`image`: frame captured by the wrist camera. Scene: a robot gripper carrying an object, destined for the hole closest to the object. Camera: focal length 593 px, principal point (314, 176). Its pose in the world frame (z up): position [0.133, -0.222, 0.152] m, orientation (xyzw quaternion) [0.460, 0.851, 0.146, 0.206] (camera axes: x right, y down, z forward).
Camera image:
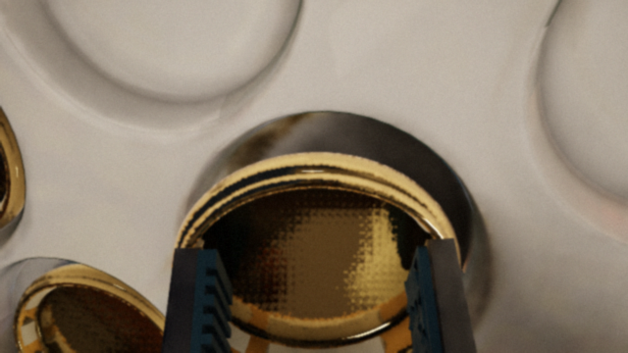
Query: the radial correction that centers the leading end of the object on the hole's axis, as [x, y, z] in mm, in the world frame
[6.7, 5.2, 0.0]
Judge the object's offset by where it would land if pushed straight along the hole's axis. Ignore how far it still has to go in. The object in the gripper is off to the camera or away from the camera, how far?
To the camera, 7.8 mm.
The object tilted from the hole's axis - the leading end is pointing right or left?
left
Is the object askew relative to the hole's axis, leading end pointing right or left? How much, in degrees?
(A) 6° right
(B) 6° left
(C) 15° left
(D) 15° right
C
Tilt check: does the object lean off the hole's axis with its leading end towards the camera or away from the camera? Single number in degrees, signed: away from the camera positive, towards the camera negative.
-6
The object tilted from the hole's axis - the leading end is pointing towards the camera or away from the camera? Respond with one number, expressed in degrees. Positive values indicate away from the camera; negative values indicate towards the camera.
-6
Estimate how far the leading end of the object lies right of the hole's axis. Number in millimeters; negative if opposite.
-3.3
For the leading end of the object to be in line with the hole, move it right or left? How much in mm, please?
right, 3.3 mm
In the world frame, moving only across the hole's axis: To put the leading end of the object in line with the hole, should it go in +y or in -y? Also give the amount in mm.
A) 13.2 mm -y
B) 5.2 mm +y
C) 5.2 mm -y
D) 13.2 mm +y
B
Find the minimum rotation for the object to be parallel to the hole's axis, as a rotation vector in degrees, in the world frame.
[16, -2, 0]
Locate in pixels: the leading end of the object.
(316, 260)
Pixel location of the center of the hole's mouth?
(329, 261)
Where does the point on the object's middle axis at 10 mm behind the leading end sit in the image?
(316, 291)
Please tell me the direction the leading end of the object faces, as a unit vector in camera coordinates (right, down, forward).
[-0.01, -0.59, 0.81]
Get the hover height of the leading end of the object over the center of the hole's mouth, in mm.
12.3 mm
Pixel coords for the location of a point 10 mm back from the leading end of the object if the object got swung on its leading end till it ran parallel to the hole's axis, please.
(306, 285)
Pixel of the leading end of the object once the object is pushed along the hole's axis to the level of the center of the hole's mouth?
(326, 234)
